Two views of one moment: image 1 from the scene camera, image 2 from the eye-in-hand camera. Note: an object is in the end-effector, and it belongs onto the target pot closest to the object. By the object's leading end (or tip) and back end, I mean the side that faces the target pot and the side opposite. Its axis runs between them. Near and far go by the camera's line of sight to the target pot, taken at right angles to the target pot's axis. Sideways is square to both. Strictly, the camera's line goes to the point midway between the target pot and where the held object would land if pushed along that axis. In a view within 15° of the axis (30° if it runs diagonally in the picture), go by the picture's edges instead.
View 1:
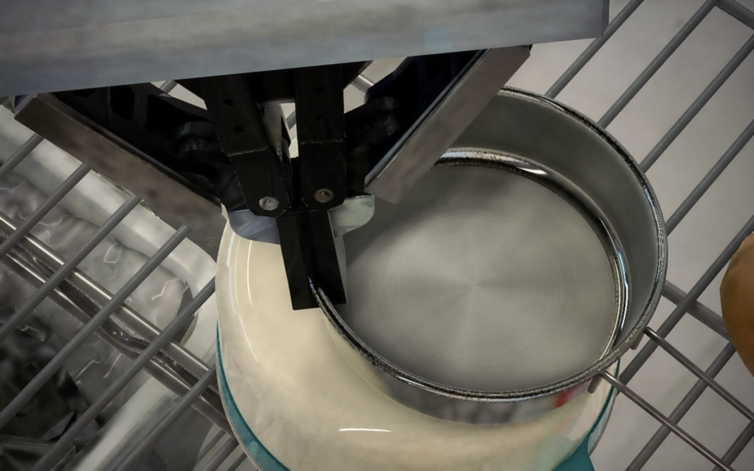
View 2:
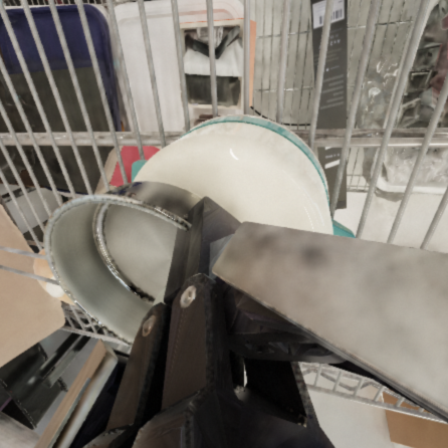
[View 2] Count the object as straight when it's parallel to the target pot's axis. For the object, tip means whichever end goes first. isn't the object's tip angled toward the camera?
yes

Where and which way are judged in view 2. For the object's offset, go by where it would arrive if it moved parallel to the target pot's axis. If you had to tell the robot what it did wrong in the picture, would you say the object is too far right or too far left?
I'd say it's too far left.

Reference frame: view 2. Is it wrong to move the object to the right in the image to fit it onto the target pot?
No
